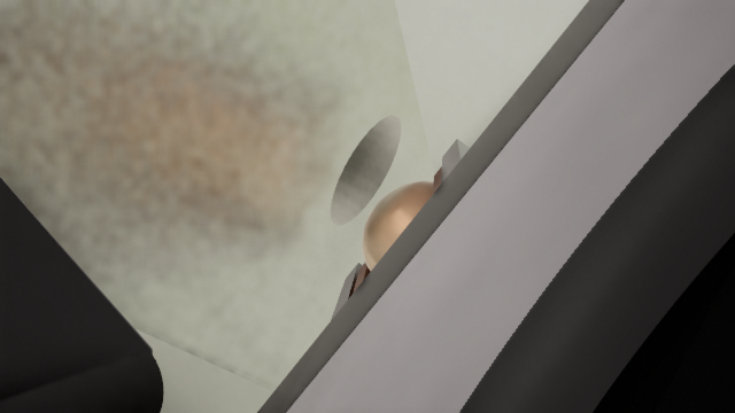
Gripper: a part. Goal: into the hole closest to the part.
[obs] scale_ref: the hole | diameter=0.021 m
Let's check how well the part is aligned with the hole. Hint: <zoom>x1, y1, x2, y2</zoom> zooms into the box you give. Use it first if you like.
<zoom>240, 70, 510, 340</zoom>
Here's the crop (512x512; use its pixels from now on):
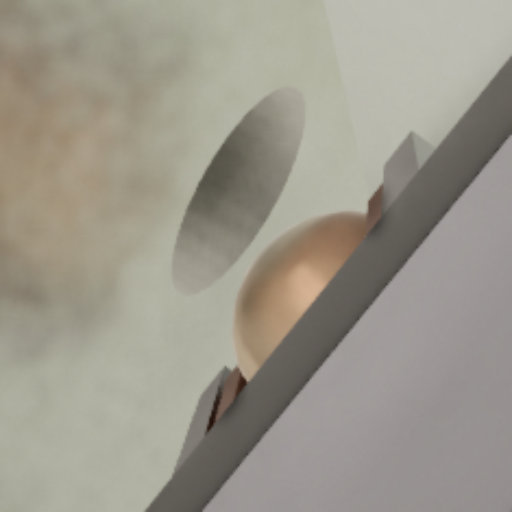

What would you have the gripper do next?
Tilt the part's rear end 13° up in the image, pivoting on its leading end. Move the part 3.2 mm up in the image and 6.9 mm farther from the camera. Then slide it straight in.

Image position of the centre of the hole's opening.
(240,192)

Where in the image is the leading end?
(269,251)

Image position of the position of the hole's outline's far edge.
(271,211)

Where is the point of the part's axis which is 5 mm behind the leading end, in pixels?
(310,291)

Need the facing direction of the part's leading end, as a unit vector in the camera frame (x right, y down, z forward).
[-0.68, -0.66, 0.31]

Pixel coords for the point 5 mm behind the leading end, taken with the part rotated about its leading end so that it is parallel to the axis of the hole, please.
(319,280)

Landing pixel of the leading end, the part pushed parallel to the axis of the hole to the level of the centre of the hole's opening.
(199,211)
